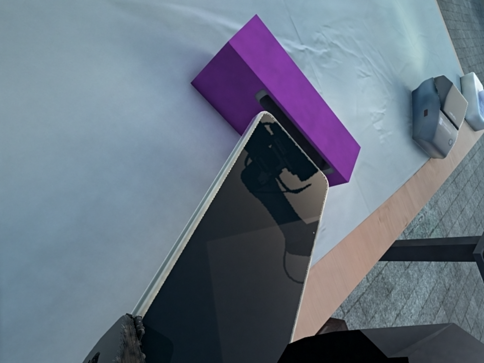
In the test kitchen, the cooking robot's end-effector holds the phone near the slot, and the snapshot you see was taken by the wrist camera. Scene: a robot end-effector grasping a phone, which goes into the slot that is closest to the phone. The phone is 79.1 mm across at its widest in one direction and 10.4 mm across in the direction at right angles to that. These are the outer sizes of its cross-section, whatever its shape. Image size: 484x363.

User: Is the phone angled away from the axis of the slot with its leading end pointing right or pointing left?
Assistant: left
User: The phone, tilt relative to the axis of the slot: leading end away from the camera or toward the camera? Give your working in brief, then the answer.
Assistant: If it were straight, the phone would be seen about 47° from end-on
It's seen about 40° from end-on
Its tail end leans 47 - 40 = 7° toward the camera, so its leading end points away from the camera
So: away
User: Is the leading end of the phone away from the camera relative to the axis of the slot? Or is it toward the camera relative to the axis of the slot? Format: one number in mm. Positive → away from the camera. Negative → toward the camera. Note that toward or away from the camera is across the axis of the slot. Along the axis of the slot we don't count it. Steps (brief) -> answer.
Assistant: Leading end at [294, 148], slot at [295, 135]
Gap along the axis ≈ 15.3 mm
Pushed straight in, it lands at [301, 135]
Its miss has a component of 2.8 px toward the camera
Scale that way ≈ 0.94 px/mm
Offset = 2.8 / 0.94 = 3.0 mm
So: -3.0
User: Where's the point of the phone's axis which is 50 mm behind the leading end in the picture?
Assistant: [276, 195]
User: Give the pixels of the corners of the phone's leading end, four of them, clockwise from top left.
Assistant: [259, 116], [269, 110], [327, 178], [317, 182]
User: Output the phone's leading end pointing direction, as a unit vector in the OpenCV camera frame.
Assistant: [0.36, -0.67, 0.65]
